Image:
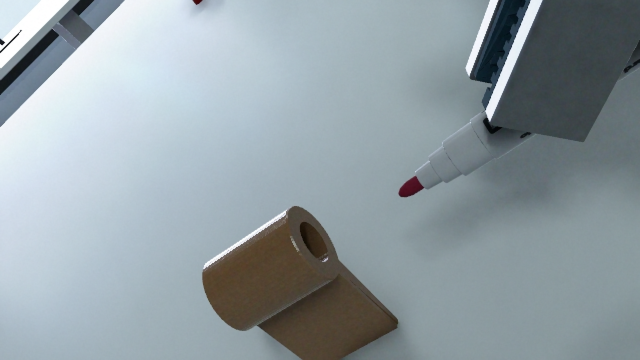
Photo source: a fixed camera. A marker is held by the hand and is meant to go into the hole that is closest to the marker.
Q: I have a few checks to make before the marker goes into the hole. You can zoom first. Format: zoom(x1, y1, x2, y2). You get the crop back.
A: zoom(250, 50, 560, 360)
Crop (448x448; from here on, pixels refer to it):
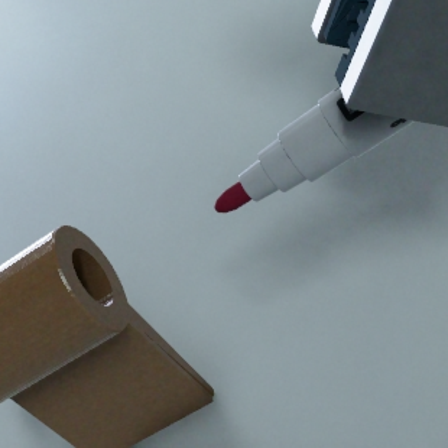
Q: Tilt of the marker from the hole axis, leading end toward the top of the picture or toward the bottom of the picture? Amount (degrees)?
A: 1 deg down
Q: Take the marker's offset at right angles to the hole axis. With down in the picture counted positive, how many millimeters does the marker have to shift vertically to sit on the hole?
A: -1.6 mm
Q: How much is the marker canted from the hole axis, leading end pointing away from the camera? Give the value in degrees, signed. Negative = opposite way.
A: +1
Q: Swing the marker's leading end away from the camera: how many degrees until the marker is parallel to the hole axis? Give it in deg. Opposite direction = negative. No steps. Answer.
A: -1
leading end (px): (215, 209)
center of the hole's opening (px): (92, 276)
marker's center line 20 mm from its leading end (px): (305, 150)
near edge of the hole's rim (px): (81, 283)
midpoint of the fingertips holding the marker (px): (393, 72)
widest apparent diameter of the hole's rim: 66 px
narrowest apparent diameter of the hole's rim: 26 px
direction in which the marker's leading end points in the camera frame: [-0.76, 0.54, 0.35]
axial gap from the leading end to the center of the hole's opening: 28.0 mm
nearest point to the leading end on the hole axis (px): (210, 203)
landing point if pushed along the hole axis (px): (98, 283)
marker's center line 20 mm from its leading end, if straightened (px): (307, 152)
